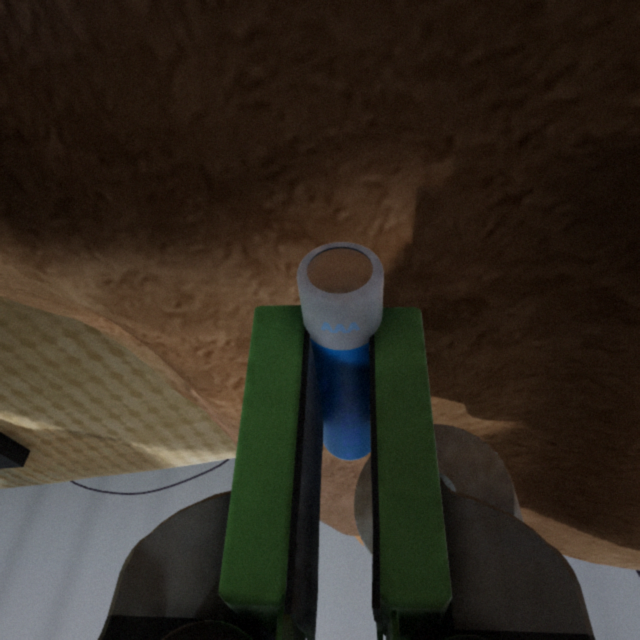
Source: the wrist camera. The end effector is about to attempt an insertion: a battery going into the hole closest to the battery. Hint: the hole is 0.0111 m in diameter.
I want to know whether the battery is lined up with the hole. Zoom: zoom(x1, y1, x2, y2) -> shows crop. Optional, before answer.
zoom(250, 220, 600, 570)
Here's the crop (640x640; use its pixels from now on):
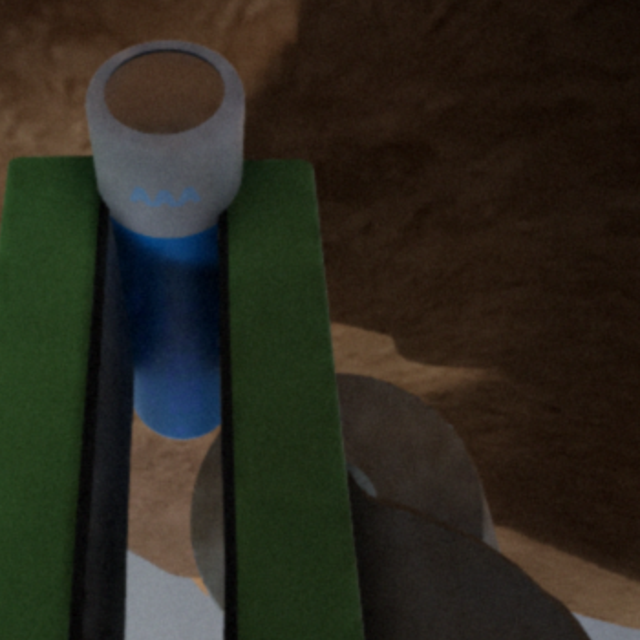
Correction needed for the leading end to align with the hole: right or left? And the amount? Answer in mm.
Right, 9.3 mm
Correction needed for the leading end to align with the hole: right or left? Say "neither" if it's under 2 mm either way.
Right
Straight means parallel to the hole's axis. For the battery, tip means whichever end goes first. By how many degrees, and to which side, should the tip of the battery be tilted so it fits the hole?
18° to the right
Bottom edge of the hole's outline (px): [335, 556]
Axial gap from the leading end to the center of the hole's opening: 22.7 mm
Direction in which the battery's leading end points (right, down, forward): [0.07, 0.63, 0.77]
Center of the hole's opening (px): [328, 506]
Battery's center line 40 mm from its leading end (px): [166, 134]
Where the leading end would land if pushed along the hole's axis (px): [246, 480]
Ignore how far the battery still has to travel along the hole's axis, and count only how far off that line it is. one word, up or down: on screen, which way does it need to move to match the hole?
down
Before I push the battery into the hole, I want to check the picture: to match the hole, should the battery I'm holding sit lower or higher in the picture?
lower
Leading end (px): [182, 398]
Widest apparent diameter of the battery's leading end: 100 px
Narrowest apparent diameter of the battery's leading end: 92 px
